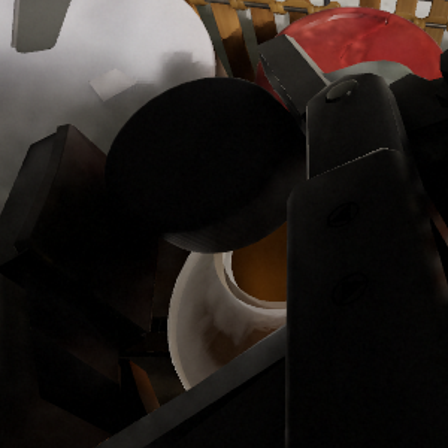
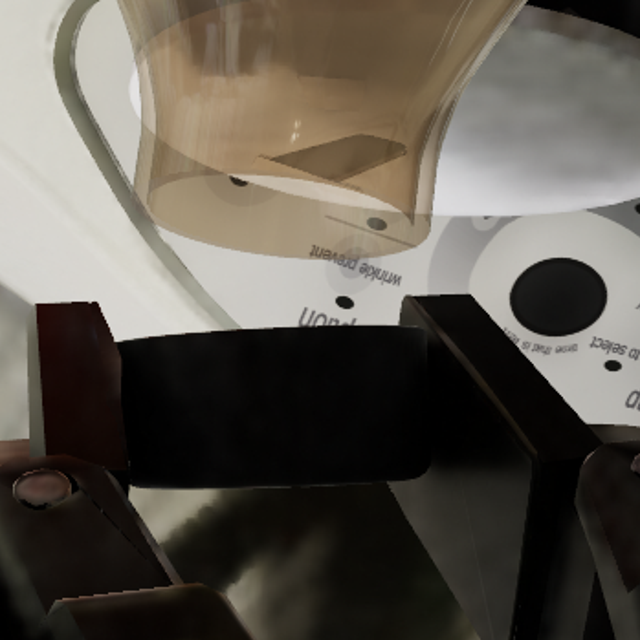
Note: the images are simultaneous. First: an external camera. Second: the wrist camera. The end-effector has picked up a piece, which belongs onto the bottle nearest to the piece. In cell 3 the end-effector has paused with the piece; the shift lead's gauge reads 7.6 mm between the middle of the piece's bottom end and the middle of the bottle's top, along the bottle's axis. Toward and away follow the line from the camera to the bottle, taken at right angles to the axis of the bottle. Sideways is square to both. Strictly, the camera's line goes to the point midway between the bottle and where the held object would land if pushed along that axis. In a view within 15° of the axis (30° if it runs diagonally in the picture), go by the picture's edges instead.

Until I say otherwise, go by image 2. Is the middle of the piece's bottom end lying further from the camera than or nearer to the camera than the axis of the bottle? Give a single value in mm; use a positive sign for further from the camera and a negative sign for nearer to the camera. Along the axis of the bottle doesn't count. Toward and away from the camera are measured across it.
+14.1
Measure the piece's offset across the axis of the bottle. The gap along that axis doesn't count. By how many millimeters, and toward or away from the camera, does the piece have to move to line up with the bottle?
14.1 mm toward the camera.
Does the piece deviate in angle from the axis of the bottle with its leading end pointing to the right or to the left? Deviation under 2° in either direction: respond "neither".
Left
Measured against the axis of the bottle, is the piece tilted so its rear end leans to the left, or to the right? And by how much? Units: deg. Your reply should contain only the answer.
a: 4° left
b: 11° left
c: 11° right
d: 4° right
c
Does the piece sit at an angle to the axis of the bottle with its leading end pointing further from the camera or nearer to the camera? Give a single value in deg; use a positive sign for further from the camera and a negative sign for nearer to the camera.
-9
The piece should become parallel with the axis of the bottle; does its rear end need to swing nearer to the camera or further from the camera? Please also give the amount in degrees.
Nearer, 9°
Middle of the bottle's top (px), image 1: (288, 240)
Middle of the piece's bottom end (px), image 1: (235, 176)
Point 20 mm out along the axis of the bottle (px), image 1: (271, 204)
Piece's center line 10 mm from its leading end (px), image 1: (207, 153)
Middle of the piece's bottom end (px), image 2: (264, 336)
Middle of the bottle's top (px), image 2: (278, 219)
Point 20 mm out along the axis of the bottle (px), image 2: (244, 439)
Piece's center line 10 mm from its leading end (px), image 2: (268, 440)
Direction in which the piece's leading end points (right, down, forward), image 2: [-0.04, -1.00, 0.03]
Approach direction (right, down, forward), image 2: [0.18, -0.97, 0.15]
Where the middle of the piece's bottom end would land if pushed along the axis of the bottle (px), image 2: (276, 260)
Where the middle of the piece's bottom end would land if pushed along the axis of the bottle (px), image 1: (244, 191)
